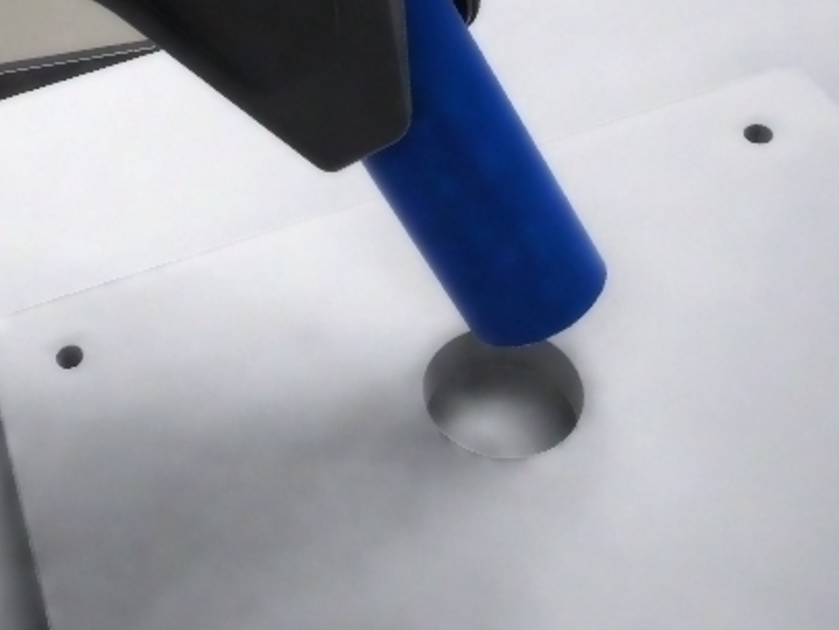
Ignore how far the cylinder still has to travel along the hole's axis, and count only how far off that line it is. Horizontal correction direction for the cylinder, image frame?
left
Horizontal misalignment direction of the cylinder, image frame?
right
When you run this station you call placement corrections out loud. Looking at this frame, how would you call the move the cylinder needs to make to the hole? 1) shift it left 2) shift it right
1
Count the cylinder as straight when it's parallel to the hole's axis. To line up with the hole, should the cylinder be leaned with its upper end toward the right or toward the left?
Its upper end should be leaned toward the right.
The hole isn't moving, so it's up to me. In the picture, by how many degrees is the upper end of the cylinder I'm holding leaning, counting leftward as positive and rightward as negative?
28.0°
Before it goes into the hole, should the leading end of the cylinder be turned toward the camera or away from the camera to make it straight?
away
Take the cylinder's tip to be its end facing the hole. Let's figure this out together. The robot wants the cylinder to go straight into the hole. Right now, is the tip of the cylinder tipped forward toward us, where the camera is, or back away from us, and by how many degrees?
Forward toward us, 11.9 degrees.
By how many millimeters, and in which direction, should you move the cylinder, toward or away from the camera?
6.1 mm toward the camera
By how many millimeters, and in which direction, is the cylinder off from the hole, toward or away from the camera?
6.1 mm away from the camera
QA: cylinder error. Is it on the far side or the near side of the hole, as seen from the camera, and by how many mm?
Far side, 6.1 mm
